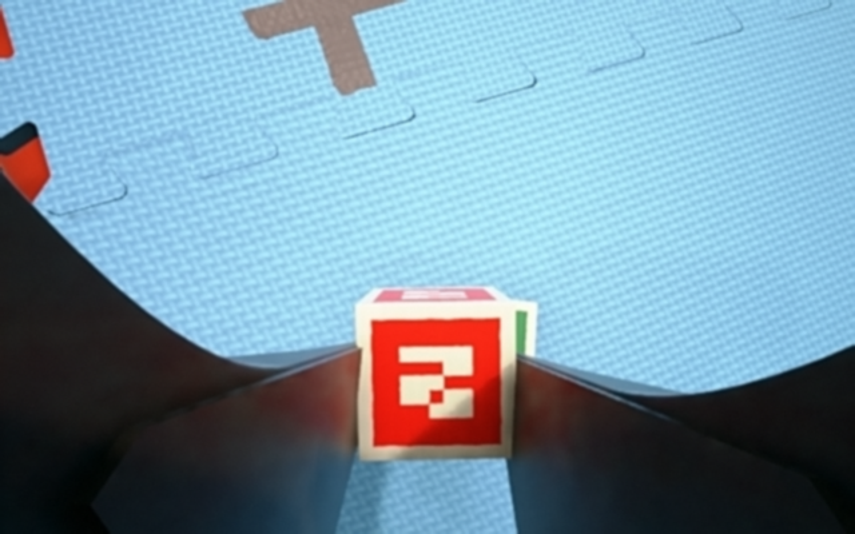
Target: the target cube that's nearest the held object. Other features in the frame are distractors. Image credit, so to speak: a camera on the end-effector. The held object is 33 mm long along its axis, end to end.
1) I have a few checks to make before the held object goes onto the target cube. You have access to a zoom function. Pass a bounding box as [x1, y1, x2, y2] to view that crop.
[240, 114, 660, 534]
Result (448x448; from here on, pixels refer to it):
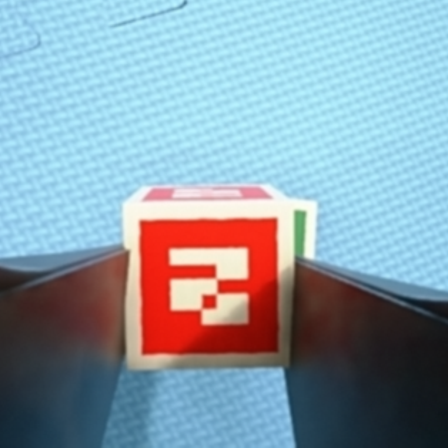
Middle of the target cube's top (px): x=262, y=249
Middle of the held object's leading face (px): x=206, y=248
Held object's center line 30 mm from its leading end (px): x=208, y=282
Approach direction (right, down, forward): [-0.16, 0.17, 0.97]
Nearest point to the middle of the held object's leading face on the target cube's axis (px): x=283, y=248
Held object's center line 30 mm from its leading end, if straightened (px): x=232, y=247
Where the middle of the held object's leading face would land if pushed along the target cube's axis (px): x=195, y=249
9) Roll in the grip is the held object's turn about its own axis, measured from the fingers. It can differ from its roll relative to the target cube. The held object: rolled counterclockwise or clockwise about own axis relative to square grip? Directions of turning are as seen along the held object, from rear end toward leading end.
Counterclockwise
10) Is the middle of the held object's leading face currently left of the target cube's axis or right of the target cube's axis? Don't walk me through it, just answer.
Left
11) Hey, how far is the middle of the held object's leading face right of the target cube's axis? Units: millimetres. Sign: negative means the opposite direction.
-20.5
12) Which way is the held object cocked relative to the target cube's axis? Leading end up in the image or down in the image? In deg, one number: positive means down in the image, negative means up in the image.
-13
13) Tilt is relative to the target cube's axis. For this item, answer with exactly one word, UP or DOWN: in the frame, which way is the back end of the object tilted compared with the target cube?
DOWN
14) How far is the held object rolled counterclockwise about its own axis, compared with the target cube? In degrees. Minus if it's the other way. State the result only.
8
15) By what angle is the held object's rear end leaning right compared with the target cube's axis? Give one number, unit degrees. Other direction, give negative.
-9
